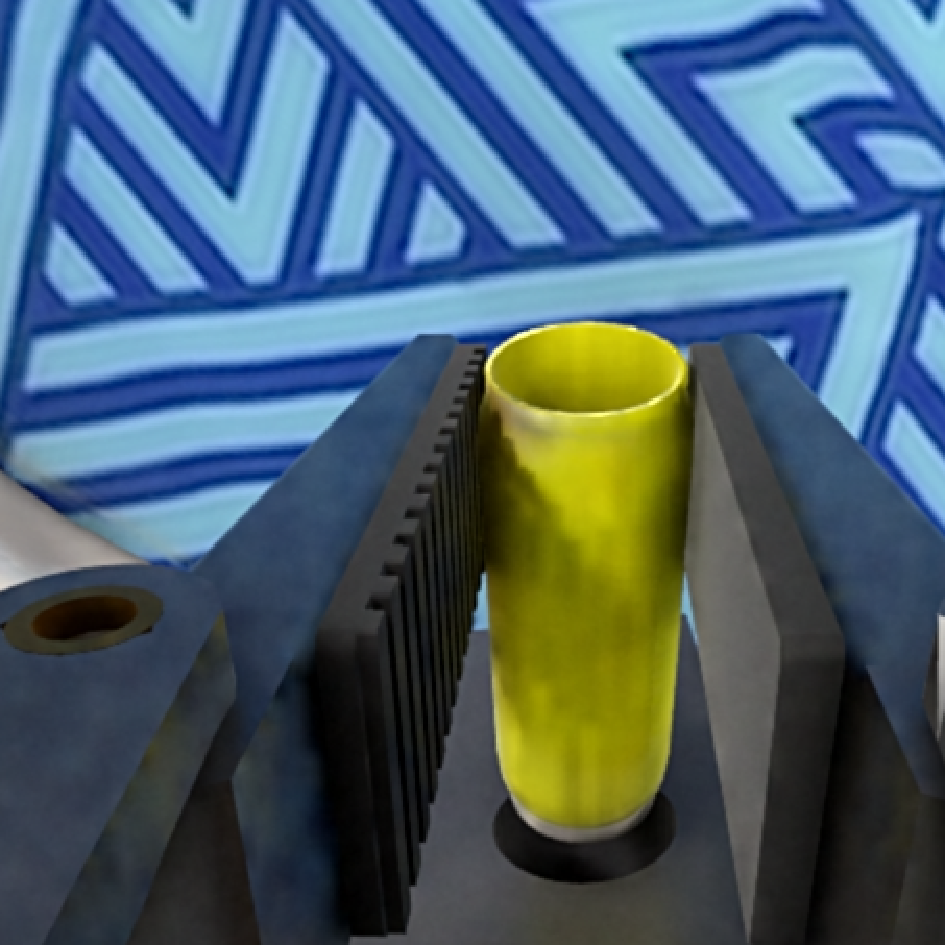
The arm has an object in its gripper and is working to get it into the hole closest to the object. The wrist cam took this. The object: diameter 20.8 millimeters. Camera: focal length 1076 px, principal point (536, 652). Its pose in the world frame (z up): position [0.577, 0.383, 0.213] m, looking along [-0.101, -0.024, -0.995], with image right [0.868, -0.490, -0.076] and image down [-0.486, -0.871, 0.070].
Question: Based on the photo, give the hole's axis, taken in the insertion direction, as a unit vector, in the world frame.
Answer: [-0.41, -0.81, -0.42]

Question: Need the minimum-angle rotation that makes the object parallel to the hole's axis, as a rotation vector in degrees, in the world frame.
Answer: [-13, 5, 3]

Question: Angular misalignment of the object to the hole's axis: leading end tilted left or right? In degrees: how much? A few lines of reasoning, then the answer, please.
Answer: Leading end at (582, 784)
50 mm back along its center line: (585, 437)
If it were straight, that would be at (557, 391)
The difference has a component of 23.9 px right
At about 10.08 px/mm, that's 23.9 / 10.08 = 2.4 mm
Its rear end leans asin(2.4 / 50) = 3° that way, so its leading end points left
=> 3 degrees left

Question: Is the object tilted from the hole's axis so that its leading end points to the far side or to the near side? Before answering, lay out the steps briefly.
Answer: If it were straight, the object would be seen about 54° from end-on
It's seen about 41° from end-on
Its rear end leans 54 - 41 = 13° to the near side, so its leading end points to the far side
=> Far side

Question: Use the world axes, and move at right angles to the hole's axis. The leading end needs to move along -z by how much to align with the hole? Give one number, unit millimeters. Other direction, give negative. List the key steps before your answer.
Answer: Move right ≈ 0.0 mm, along [0.90, -0.43, -0.05]
Move to the far side ≈ -0.3 mm, along [0.15, 0.40, -0.91]
z: 0.0 × -0.05 + -0.3 × -0.91 = 0.3 mm
=> -0.3

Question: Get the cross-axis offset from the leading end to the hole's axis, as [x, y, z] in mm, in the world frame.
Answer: [-0.1, -0.1, 0.2]
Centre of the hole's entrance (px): (584, 822)
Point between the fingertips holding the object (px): (586, 446)
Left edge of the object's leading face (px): (510, 786)
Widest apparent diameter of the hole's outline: 185 px
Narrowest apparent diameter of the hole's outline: 114 px
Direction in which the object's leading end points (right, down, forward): [0.02, 0.74, 0.67]
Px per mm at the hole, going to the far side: 4.8
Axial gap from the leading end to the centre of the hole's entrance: 5.6 mm
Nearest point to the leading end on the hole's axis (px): (582, 786)
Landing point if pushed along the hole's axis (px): (584, 820)
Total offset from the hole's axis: 0.3 mm
